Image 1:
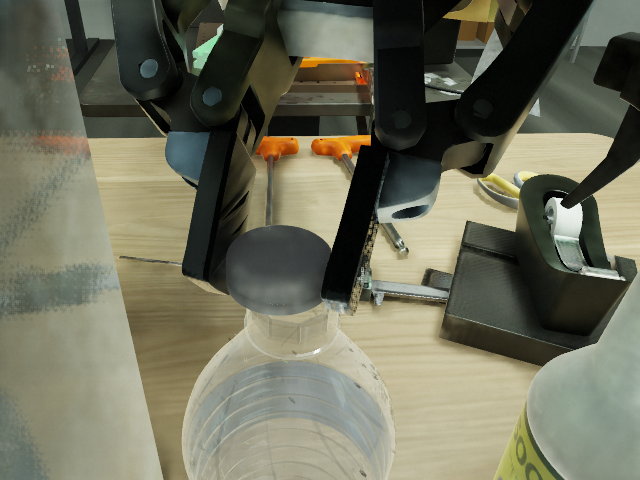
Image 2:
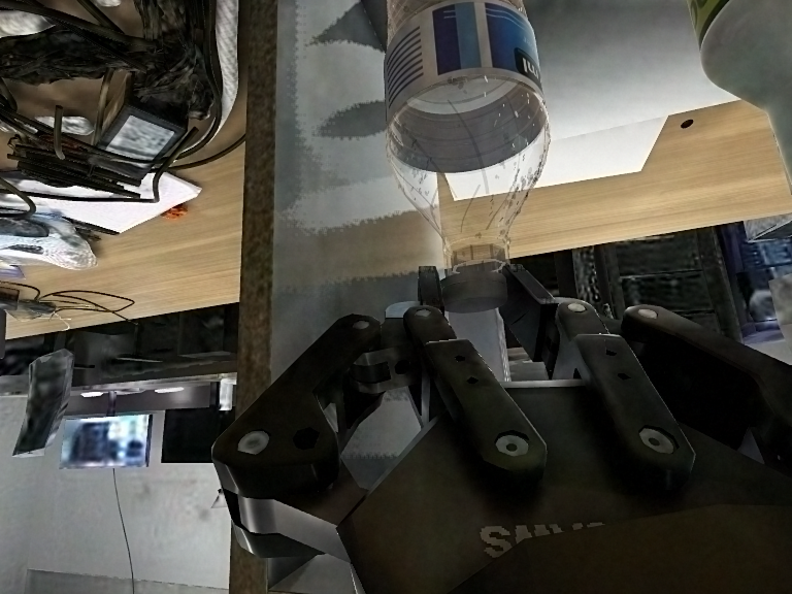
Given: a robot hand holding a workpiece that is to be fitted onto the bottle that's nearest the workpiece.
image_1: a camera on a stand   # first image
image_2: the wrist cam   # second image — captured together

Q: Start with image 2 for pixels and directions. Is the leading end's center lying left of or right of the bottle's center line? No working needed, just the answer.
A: left
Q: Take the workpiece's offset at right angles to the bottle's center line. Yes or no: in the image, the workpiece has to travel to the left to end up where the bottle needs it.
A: No
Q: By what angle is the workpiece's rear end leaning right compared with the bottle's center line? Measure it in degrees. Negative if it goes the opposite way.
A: 0
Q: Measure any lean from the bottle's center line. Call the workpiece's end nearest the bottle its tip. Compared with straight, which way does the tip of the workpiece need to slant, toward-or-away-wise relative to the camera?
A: Toward the camera
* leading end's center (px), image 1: (279, 281)
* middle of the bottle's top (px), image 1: (293, 298)
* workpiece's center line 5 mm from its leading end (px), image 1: (280, 265)
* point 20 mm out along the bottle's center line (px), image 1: (294, 234)
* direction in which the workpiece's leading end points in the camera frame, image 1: [-0.06, 0.84, 0.55]
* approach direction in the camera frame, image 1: [-0.05, 0.82, 0.57]
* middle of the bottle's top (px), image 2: (478, 267)
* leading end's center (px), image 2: (470, 282)
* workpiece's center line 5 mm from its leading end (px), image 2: (472, 294)
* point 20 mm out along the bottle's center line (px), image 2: (483, 318)
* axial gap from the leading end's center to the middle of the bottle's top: 5.4 mm
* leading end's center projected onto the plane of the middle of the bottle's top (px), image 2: (469, 268)
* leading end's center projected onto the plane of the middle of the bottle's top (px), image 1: (279, 298)
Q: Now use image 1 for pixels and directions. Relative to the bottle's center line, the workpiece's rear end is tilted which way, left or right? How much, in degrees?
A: right, 1 degree
